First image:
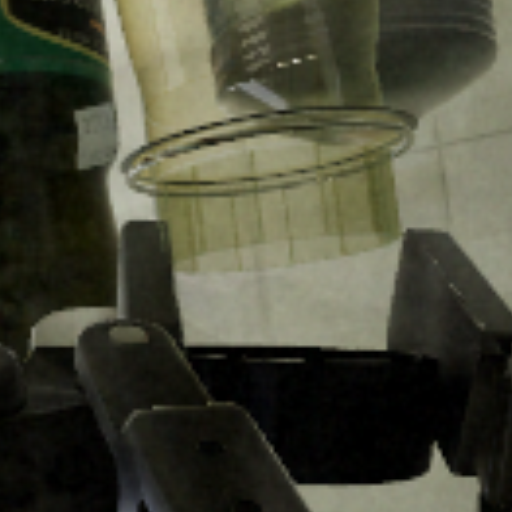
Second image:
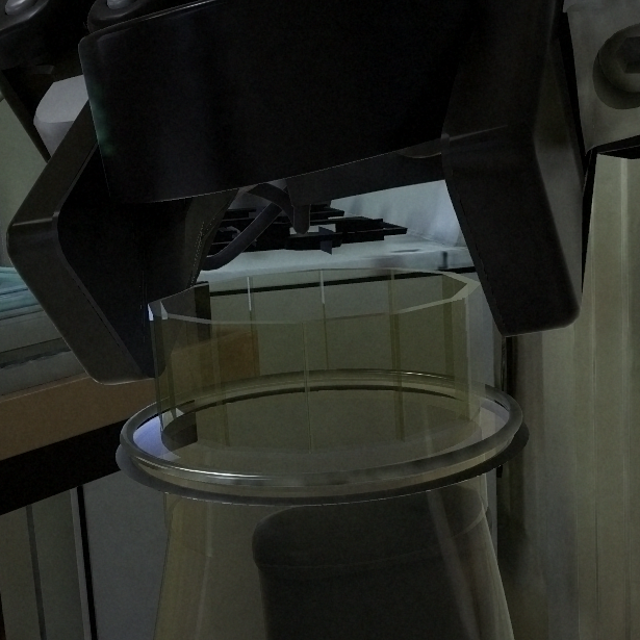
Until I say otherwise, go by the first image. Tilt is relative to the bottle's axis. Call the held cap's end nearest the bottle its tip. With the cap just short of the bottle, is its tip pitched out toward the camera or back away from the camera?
Out toward the camera
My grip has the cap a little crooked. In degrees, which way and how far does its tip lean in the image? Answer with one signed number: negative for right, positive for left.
-9°
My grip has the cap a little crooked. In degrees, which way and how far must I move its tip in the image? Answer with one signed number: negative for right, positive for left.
9°
